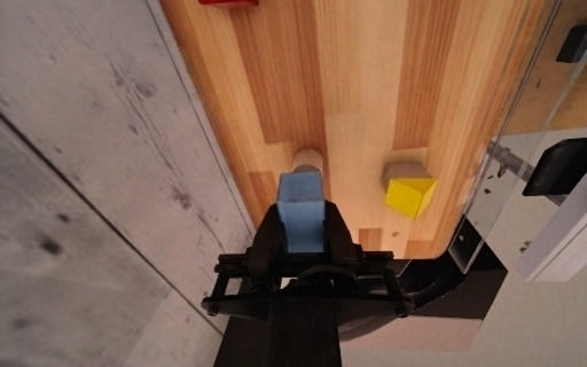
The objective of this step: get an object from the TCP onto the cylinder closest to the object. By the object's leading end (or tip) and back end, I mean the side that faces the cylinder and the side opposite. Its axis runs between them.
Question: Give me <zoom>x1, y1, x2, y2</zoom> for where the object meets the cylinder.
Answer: <zoom>260, 120, 380, 240</zoom>
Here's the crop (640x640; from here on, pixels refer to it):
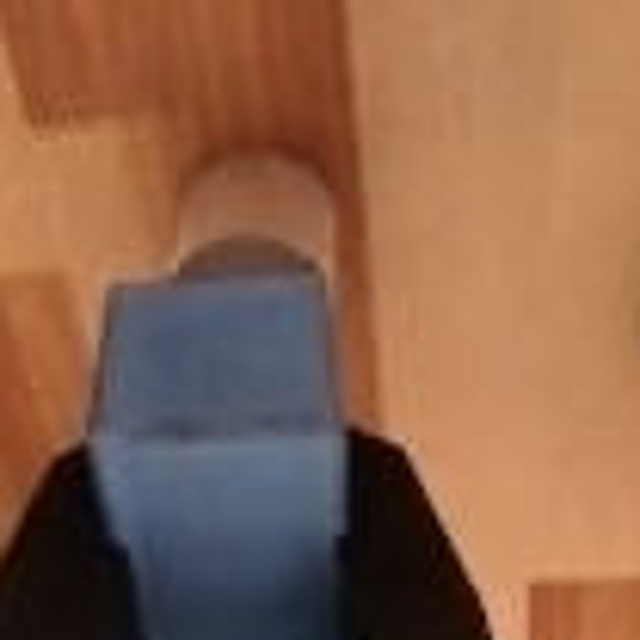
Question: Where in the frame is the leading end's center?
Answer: (232, 445)
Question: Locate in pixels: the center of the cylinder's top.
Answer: (250, 307)
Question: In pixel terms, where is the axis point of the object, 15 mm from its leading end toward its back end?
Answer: (232, 524)
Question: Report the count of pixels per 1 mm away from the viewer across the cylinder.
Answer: 4.9
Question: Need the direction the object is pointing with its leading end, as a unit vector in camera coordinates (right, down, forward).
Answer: [0.04, -0.62, 0.78]
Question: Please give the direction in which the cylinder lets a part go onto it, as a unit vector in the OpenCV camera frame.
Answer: [0.12, -0.59, 0.80]
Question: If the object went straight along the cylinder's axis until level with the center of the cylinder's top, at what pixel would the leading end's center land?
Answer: (248, 306)
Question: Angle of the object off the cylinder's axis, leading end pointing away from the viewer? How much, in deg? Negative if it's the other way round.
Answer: -2
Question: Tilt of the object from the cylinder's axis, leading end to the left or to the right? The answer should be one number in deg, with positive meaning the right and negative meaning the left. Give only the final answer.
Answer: -5
